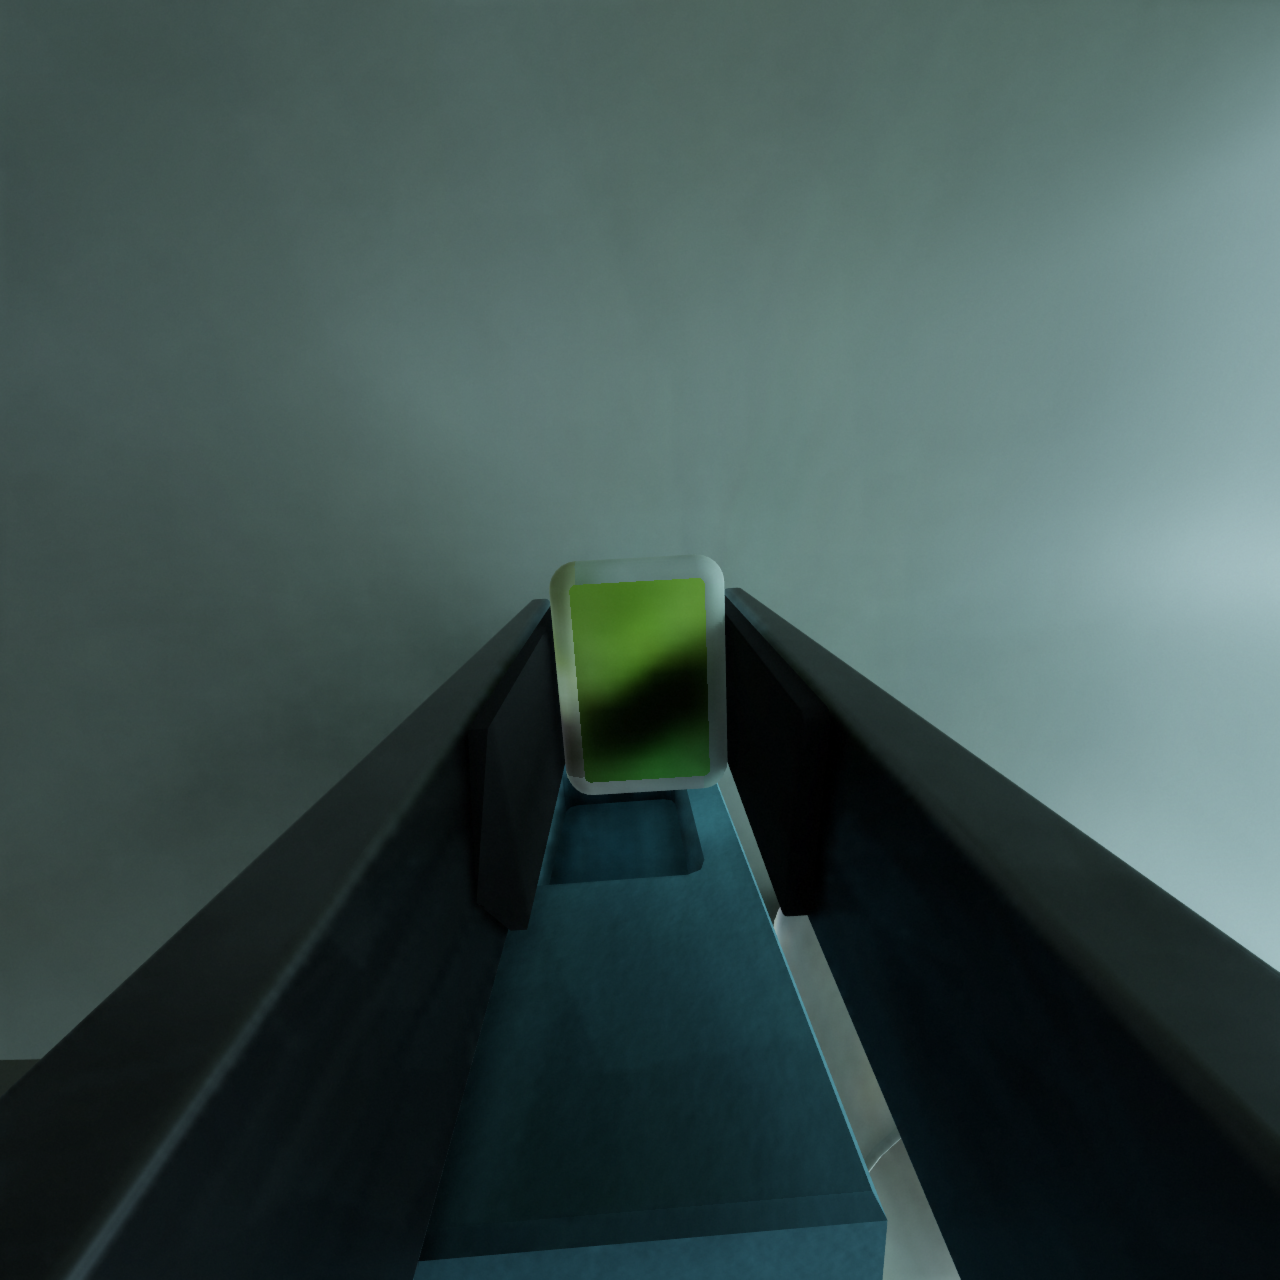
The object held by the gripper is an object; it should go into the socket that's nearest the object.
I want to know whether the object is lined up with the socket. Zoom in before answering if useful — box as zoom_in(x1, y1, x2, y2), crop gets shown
zoom_in(430, 520, 1010, 1100)
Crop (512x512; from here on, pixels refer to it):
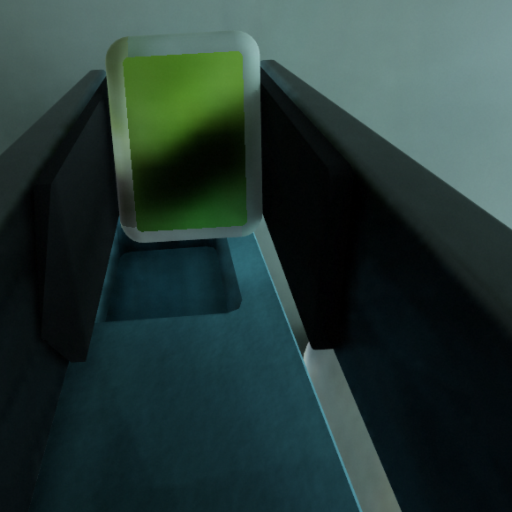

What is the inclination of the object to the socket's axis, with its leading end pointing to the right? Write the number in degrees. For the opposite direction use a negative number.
0

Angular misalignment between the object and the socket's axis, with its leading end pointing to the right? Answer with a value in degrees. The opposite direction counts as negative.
0

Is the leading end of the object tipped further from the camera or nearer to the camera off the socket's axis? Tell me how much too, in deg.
nearer, 1 degree

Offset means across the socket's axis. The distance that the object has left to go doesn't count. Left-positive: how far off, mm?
-8.8 mm

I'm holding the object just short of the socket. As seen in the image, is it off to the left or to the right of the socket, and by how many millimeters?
To the right, 8.8 mm

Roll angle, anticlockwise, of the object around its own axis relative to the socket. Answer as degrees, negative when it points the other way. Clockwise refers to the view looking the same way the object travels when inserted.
0

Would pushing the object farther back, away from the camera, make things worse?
Yes

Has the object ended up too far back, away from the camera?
Yes

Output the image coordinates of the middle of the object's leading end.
(189, 188)

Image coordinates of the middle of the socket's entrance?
(160, 231)

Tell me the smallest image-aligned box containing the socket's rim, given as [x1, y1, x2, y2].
[63, 180, 245, 325]

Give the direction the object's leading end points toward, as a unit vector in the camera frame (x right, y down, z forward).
[0.06, 0.98, 0.18]

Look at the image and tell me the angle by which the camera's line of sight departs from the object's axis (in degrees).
67 degrees

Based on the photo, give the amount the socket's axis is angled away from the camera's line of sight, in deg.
60 degrees

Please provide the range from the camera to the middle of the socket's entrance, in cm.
11.1 cm

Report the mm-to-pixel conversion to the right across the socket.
3.6

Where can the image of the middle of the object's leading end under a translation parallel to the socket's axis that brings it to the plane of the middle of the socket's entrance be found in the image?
(191, 220)
